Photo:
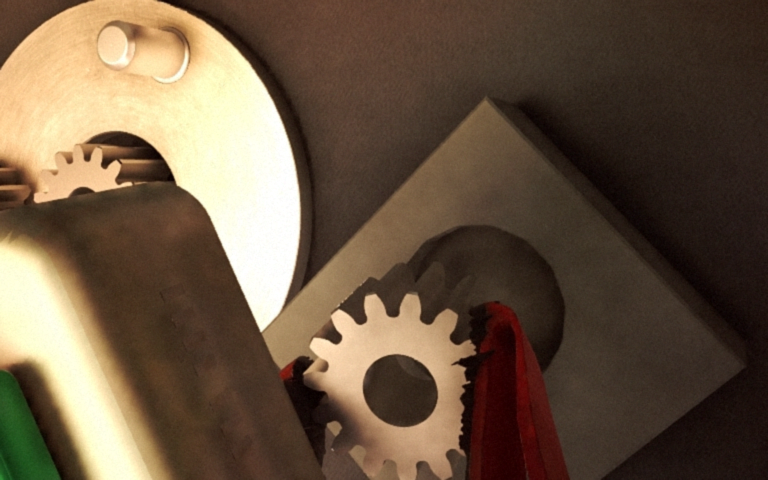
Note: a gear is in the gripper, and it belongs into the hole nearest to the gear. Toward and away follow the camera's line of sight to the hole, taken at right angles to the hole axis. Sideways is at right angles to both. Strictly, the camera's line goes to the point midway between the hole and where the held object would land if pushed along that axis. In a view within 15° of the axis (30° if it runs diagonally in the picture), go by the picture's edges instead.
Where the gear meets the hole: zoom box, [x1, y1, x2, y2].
[280, 120, 640, 480]
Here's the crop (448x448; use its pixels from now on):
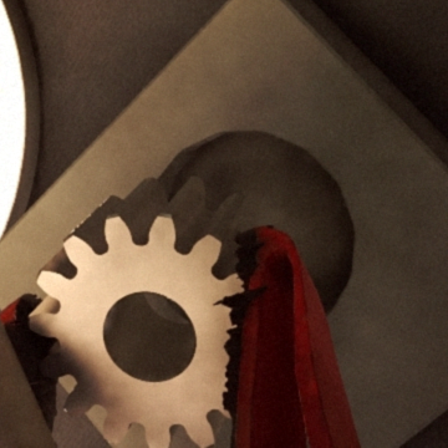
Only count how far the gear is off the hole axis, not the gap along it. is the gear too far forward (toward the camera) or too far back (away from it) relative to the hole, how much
too far back, 9 mm
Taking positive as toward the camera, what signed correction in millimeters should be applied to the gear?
+9 mm
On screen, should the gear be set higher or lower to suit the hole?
higher
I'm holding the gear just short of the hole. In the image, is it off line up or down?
down
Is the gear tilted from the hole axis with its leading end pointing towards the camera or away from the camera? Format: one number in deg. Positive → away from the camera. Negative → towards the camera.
+2
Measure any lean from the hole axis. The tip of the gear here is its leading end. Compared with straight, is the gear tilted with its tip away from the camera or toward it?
It's tilted with its tip away from the camera.
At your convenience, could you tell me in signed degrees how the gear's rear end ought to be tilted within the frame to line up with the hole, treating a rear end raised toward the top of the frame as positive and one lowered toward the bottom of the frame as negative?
+10°
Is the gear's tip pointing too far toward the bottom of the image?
No
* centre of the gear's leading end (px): (181, 284)
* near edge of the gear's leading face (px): (276, 228)
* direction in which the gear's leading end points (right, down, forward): [0.26, -0.21, 0.94]
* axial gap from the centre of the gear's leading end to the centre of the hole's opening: 19 mm
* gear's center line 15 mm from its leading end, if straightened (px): (152, 302)
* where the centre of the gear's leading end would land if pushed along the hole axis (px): (212, 265)
